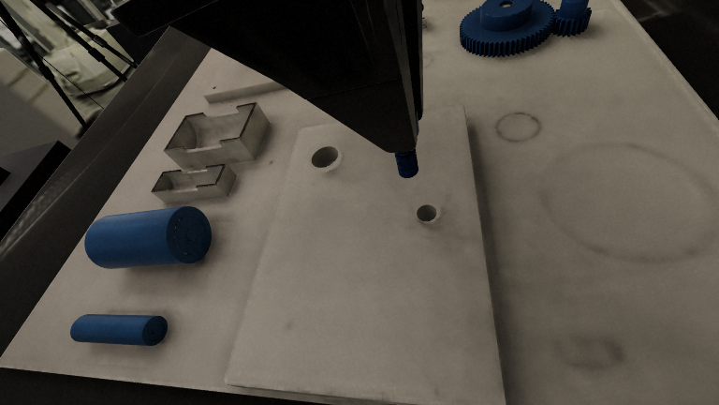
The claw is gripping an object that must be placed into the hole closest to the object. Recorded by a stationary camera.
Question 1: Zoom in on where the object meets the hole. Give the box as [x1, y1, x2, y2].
[360, 130, 480, 250]
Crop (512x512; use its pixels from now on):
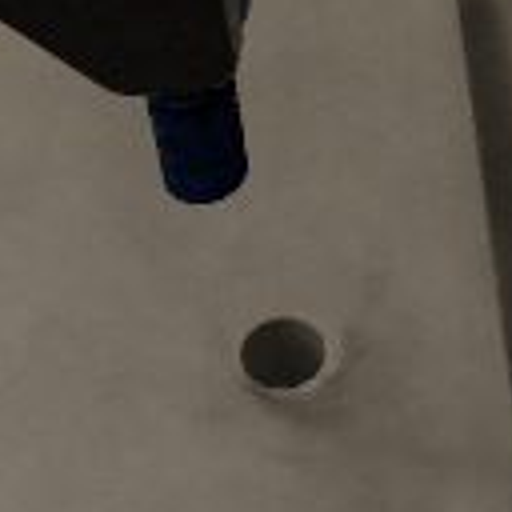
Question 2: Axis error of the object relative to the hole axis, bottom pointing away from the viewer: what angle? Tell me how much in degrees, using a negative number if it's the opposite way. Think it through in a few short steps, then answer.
If it were straight, the object would be seen about 41° from end-on
It's seen about 44° from end-on
Its tail end leans 44 - 41 = 3° away from the viewer, so its bottom points toward the viewer
=> -3
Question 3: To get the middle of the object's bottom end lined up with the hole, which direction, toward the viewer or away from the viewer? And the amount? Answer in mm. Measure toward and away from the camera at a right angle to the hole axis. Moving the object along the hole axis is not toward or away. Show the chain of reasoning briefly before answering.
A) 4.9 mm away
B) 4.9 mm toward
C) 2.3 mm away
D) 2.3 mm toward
Bottom at (206,174), hole at (283,352)
Gap along the axis ≈ 25.6 mm
Pushed straight in, it lands at (239,322)
Its miss has a component of 37.1 px away from the viewer
Scale that way ≈ 7.51 px/mm
Offset = 37.1 / 7.51 = 4.9 mm
=> B
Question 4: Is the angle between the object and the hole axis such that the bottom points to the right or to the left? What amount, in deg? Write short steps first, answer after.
Bottom at (206,174)
10 mm back along its center line: (192,99)
If it were straight, that would be at (190,103)
The difference has a component of 2.9 px to the right
At about 11.16 px/mm, that's 2.9 / 11.16 = 0.3 mm
Its tail end leans asin(0.3 / 10) = 2° that way, so its bottom points to the left
=> Left, 2 degrees
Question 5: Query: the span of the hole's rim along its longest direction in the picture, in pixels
85 px
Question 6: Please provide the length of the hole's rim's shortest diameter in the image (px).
68 px
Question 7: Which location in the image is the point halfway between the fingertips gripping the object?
(185,9)
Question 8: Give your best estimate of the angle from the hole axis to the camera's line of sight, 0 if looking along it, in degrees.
33 degrees
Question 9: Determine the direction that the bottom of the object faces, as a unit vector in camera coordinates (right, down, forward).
[0.25, 0.62, 0.75]
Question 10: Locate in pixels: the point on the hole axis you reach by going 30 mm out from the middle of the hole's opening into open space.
(250,174)
